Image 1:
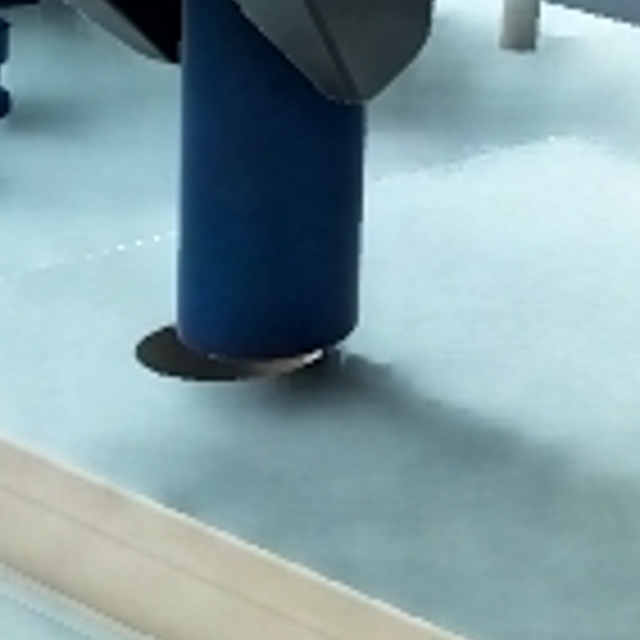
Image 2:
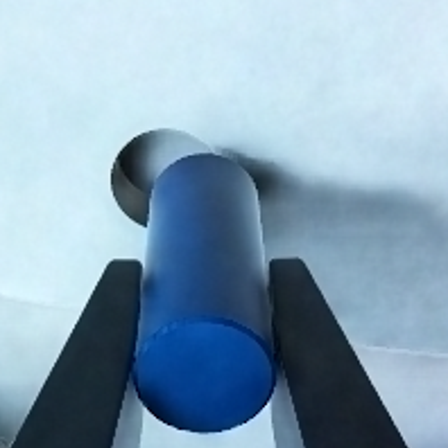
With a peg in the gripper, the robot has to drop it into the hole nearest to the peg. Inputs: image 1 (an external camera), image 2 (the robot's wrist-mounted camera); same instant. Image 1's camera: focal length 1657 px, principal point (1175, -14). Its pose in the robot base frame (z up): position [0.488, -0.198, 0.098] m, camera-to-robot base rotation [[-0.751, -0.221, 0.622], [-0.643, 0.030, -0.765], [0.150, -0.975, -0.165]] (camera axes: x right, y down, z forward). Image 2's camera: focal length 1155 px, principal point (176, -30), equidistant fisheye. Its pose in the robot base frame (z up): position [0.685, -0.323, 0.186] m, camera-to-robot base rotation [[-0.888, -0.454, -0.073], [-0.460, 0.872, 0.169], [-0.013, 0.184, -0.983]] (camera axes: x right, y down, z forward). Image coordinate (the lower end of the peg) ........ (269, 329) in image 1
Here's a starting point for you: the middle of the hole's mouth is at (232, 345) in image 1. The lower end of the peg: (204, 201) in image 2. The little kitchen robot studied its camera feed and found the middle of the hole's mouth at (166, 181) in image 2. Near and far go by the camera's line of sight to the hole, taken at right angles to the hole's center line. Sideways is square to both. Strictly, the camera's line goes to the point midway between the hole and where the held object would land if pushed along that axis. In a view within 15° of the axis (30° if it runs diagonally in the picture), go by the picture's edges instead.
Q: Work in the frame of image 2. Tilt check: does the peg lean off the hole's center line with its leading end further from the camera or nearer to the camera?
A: Nearer
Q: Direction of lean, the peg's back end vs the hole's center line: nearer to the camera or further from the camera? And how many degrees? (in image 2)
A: 2.1° further
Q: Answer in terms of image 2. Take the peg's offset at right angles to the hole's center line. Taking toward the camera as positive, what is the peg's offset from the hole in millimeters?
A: -2 mm
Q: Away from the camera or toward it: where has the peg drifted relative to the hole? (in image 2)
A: Away from it
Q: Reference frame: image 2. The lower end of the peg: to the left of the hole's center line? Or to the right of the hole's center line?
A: Right
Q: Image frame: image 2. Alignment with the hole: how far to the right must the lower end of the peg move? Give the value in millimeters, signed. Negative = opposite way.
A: -6
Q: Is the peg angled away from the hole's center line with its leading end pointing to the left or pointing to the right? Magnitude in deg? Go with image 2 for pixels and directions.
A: 0.2° right
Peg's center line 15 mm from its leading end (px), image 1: (273, 187)
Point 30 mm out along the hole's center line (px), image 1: (249, 61)
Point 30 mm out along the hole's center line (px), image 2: (161, 263)
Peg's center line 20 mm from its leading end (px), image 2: (205, 261)
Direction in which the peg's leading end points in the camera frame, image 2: [0.02, -0.22, 0.98]
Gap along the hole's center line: 4 mm
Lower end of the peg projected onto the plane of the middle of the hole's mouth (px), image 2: (203, 192)
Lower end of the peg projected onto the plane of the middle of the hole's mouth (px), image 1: (267, 364)
